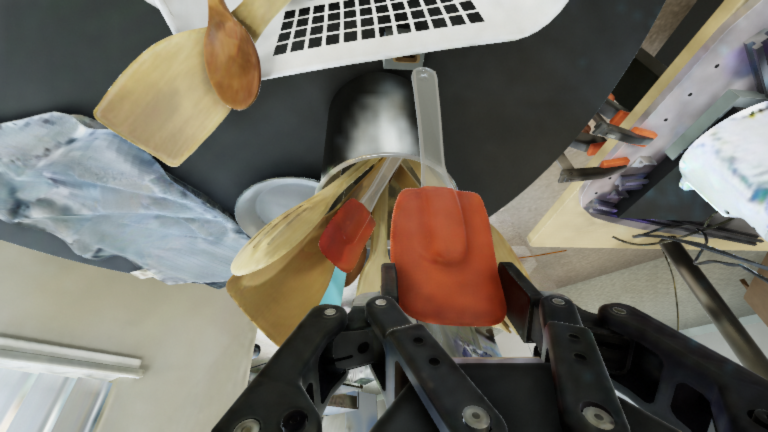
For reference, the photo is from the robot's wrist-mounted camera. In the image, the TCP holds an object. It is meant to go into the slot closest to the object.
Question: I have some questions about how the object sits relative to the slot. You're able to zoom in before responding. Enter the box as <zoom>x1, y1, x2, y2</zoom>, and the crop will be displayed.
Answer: <zoom>360, 20, 470, 130</zoom>
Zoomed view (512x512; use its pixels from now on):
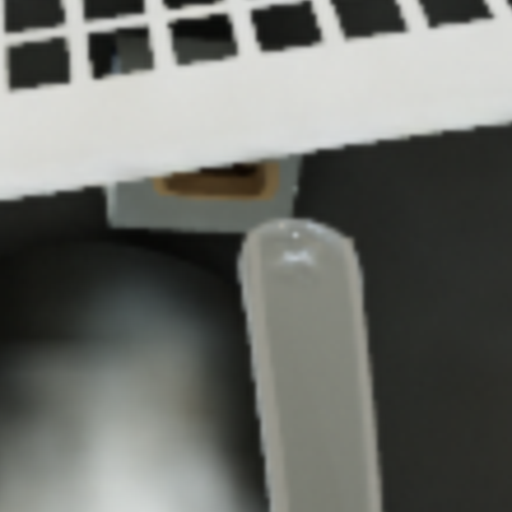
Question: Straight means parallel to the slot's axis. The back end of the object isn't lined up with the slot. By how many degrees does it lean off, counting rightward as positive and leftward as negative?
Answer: -4°
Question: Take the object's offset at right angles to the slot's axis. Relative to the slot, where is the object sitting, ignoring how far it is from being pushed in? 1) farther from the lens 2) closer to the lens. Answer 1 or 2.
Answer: 2
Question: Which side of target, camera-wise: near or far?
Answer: Near.
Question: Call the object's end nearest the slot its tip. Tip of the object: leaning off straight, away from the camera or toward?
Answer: Away
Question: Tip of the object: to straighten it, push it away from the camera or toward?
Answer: Toward
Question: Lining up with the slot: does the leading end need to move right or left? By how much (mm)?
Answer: Left, 13 mm
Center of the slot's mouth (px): (215, 179)
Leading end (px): (293, 228)
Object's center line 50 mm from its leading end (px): (309, 353)
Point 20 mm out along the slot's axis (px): (225, 222)
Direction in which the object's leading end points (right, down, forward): [0.02, -0.76, 0.64]
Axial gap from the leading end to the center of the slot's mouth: 36 mm
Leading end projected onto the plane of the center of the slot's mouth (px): (270, 150)
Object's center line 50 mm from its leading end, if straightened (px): (332, 359)
